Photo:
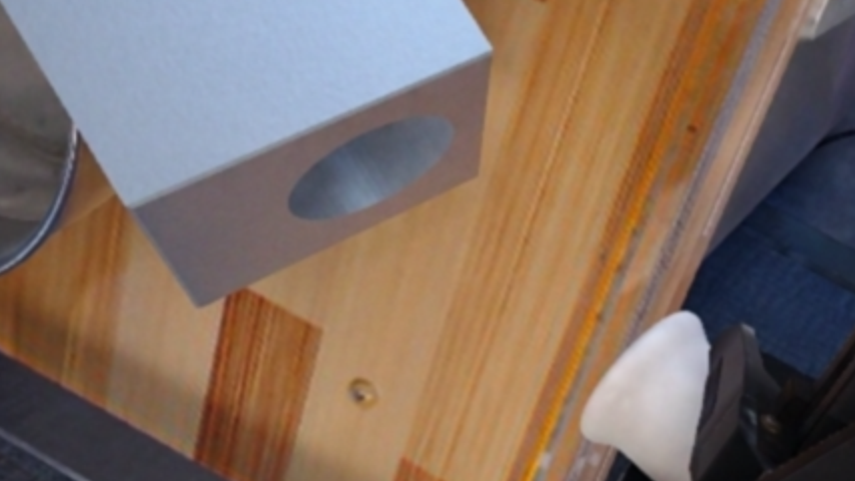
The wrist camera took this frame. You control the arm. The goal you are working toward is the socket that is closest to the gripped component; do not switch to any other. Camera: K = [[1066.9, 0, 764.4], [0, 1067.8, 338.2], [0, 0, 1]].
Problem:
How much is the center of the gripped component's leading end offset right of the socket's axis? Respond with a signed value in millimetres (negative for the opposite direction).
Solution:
20.3
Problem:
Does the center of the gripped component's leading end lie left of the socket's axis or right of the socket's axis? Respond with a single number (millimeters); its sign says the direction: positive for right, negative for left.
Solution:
20.3
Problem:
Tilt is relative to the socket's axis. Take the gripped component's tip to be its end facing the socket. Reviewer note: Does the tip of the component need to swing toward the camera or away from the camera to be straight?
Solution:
The tip needs to swing 10.9° toward the camera.
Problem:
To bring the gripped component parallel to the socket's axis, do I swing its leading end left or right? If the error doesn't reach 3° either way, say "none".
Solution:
Right
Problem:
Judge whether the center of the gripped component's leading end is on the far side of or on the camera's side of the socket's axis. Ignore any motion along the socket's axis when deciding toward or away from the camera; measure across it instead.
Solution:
Far side
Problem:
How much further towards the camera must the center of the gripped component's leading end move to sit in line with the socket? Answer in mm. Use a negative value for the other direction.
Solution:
12.0
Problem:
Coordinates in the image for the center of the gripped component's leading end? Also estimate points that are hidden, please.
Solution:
(635, 370)
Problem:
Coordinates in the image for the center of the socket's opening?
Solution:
(373, 169)
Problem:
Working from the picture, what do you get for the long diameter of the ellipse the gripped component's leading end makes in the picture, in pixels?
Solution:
163 px
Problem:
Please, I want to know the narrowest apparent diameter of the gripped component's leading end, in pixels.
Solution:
43 px
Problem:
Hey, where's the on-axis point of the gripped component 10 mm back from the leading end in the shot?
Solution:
(674, 405)
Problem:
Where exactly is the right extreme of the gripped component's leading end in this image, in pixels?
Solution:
(690, 313)
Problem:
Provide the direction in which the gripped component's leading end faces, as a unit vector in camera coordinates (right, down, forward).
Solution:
[-0.75, -0.64, 0.20]
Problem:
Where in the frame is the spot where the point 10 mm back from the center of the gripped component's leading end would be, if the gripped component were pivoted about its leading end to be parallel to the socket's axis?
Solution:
(664, 416)
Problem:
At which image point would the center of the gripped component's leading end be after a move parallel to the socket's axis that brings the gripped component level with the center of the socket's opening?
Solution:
(485, 134)
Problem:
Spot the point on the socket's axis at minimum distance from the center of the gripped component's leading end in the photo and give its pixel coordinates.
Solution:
(534, 425)
